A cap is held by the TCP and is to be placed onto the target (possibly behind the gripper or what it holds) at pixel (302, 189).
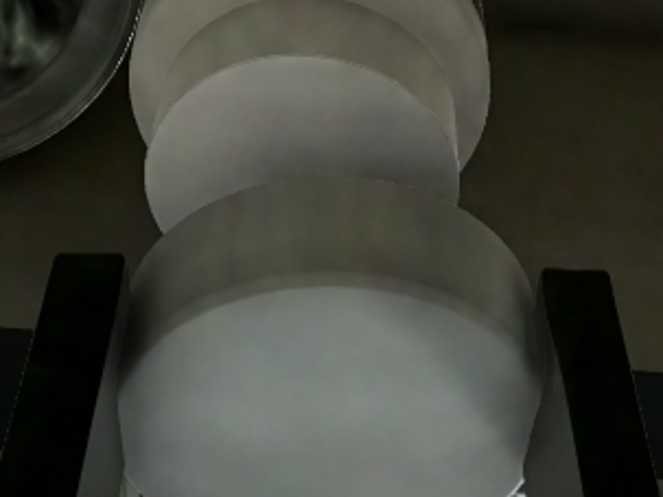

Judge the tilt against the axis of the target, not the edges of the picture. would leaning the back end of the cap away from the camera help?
no
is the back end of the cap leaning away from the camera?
yes
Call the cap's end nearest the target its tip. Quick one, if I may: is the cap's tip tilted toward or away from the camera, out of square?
Toward
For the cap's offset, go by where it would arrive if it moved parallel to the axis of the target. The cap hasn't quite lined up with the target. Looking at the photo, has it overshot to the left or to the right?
It has overshot to the right.
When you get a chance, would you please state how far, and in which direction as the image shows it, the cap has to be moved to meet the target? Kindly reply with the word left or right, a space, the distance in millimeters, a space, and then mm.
left 4.6 mm
